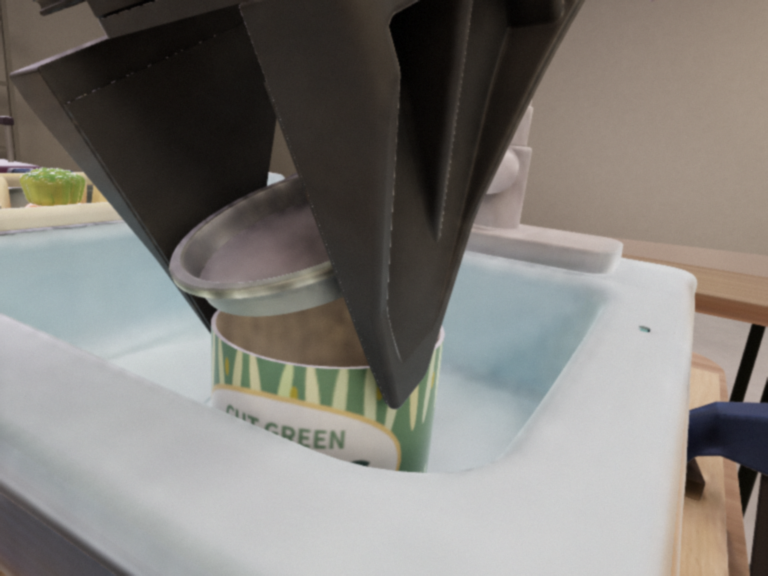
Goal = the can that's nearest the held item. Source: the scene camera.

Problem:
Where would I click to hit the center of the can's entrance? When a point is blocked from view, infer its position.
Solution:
[330, 320]

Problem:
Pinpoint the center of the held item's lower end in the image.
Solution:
[314, 247]

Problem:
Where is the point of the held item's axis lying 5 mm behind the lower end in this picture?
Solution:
[307, 230]

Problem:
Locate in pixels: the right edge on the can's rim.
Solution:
[438, 326]

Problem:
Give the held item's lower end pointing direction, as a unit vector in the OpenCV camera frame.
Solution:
[0.26, 0.83, 0.50]

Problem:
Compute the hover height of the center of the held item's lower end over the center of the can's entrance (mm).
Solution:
20.9 mm

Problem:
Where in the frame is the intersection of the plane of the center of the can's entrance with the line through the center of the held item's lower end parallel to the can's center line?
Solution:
[310, 326]

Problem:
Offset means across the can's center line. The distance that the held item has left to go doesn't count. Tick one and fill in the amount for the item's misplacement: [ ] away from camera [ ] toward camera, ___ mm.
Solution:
Toward camera, 5.3 mm

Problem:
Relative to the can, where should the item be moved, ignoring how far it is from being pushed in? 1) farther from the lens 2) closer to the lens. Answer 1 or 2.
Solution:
1

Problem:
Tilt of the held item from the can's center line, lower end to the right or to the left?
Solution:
Right

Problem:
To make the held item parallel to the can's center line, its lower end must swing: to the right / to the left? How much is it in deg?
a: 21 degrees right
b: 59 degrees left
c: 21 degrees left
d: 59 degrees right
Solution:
c

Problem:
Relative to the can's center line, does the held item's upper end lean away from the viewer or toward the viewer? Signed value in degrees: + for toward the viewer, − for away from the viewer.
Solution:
14

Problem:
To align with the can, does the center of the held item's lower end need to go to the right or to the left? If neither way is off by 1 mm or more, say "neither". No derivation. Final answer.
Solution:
Right

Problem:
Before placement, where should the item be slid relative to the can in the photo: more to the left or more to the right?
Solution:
It should be slid more to the right.
